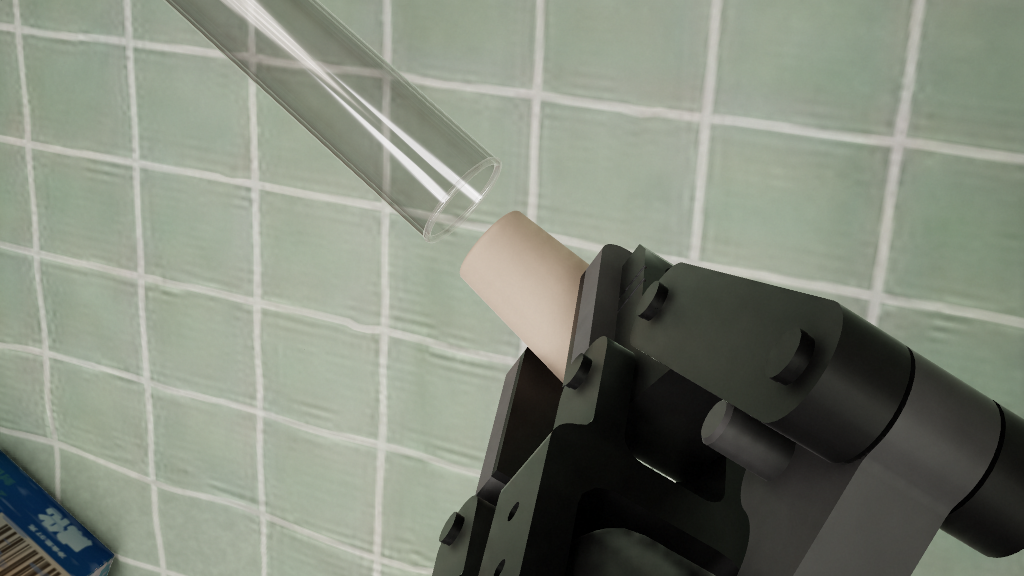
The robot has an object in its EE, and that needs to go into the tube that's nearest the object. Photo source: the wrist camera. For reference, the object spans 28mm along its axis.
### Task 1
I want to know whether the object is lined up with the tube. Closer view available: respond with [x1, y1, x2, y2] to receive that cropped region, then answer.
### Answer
[350, 40, 640, 330]
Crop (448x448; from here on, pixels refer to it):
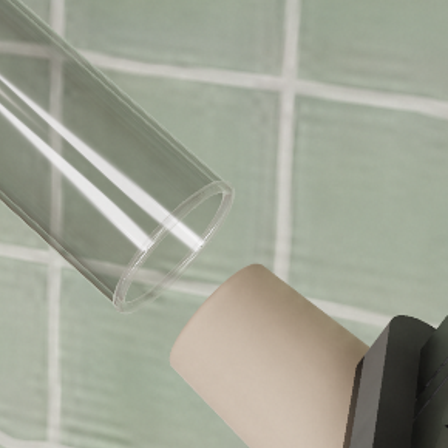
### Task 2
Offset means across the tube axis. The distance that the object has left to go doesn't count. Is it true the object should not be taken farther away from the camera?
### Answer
No
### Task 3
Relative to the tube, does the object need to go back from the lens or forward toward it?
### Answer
Back from the lens, 4 mm.
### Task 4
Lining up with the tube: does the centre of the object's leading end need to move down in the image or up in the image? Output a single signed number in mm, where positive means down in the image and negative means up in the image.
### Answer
-3
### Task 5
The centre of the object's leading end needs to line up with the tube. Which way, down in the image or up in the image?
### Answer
Up
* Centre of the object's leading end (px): (213, 312)
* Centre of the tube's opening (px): (178, 251)
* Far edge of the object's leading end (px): (224, 322)
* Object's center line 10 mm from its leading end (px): (278, 370)
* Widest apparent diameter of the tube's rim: 148 px
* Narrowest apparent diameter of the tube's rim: 36 px
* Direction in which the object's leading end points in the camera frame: [-0.73, -0.66, 0.19]
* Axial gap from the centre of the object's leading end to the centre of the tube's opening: 9 mm
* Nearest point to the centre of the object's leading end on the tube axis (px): (233, 300)
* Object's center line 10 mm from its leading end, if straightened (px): (278, 371)
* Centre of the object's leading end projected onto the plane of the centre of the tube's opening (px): (157, 262)
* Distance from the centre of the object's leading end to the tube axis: 5 mm
